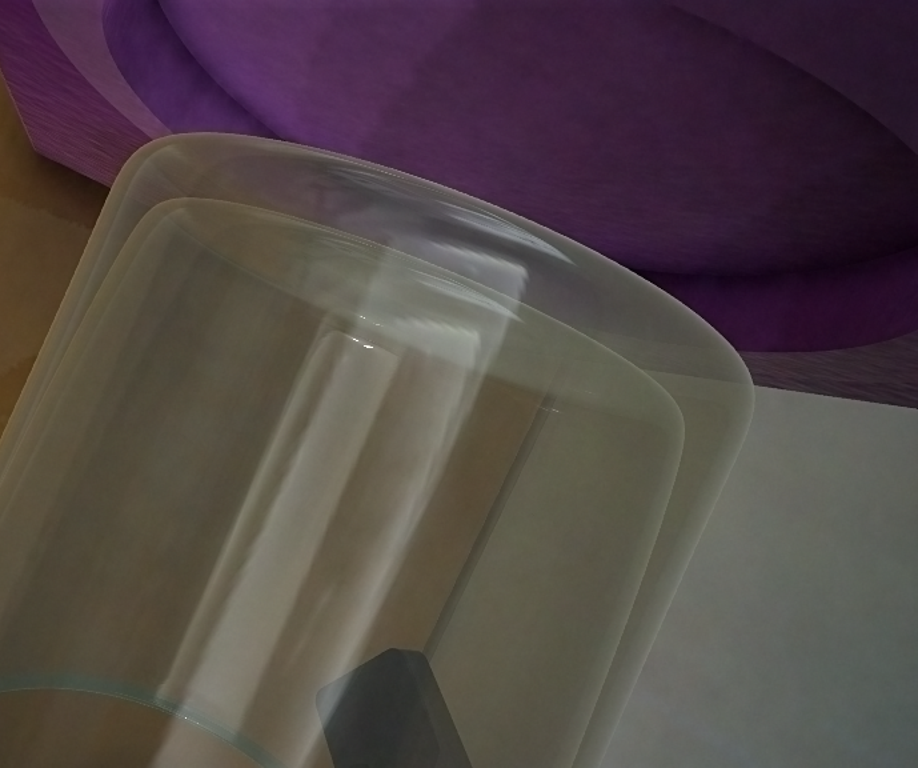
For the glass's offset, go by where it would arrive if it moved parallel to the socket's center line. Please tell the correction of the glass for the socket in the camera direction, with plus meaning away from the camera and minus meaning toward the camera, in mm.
-12.2 mm

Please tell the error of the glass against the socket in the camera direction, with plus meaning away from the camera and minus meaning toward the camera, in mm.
+12.2 mm

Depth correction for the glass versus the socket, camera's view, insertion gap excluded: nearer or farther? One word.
nearer
